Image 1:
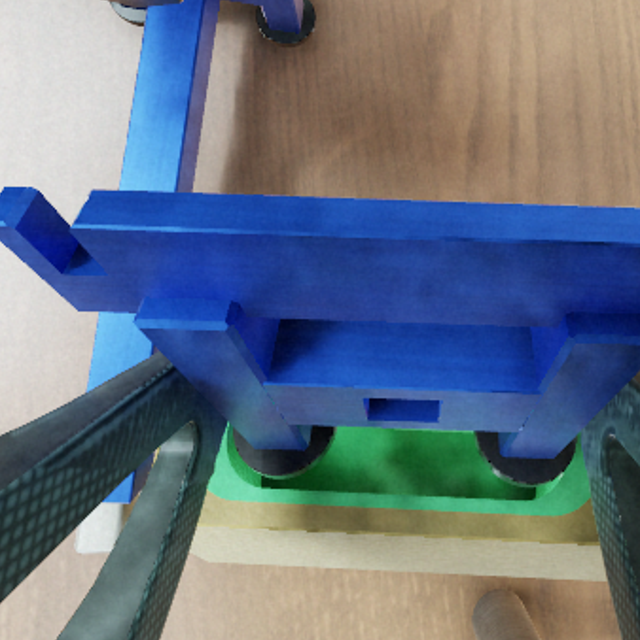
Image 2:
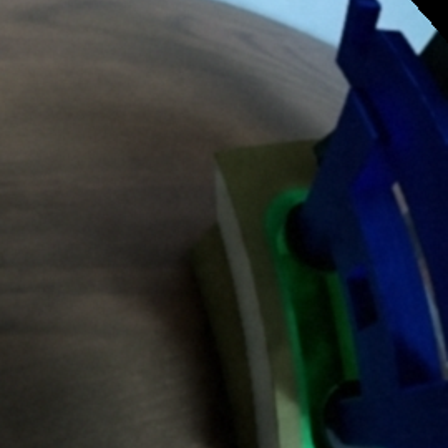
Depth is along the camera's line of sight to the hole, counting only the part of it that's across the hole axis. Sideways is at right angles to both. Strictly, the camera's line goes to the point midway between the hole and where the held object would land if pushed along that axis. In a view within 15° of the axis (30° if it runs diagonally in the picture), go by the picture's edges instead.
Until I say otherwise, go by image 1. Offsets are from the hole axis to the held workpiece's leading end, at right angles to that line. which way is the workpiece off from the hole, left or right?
right
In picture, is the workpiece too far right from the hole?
Yes
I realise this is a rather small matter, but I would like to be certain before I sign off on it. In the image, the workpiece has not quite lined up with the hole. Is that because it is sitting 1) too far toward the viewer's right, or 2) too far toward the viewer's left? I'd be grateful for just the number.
1
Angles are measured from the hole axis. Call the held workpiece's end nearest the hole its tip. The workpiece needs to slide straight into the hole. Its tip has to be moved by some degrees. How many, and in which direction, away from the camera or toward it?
3 degrees, toward the camera.
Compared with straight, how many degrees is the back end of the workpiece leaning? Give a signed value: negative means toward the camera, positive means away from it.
-3°
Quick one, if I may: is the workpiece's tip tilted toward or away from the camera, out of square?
Away
